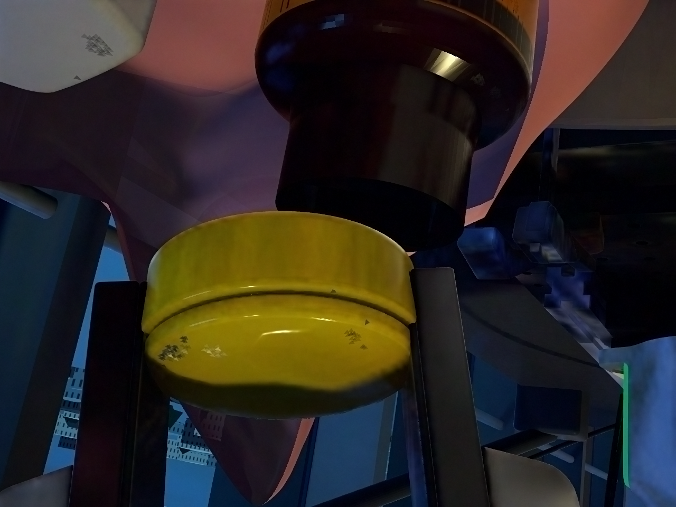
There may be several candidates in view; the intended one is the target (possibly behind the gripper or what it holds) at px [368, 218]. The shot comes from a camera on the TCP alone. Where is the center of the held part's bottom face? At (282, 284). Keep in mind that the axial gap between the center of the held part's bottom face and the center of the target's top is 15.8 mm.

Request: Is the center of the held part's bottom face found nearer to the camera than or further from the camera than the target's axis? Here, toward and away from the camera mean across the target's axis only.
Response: nearer
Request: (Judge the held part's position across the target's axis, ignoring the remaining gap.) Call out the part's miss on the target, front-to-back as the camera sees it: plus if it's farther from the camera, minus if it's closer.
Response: -6.8 mm
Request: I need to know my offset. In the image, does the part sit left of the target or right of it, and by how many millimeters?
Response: Left of it, 11.6 mm
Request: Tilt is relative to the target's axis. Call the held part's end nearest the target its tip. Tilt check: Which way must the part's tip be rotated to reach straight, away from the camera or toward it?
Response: The tip must be rotated 13° toward the camera.
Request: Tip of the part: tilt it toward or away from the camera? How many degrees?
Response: Toward, 13°
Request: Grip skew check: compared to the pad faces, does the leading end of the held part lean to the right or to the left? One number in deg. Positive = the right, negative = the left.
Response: 1
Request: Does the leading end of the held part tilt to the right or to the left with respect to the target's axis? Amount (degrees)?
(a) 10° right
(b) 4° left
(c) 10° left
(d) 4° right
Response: c
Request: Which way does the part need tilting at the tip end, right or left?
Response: Right
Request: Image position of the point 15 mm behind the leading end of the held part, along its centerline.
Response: (282, 377)
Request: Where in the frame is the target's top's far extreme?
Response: (359, 248)
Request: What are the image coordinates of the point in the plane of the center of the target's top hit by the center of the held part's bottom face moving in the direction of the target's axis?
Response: (300, 190)
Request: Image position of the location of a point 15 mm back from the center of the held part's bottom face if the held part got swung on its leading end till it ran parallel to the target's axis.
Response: (264, 382)
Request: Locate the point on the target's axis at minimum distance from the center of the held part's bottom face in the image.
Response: (354, 308)
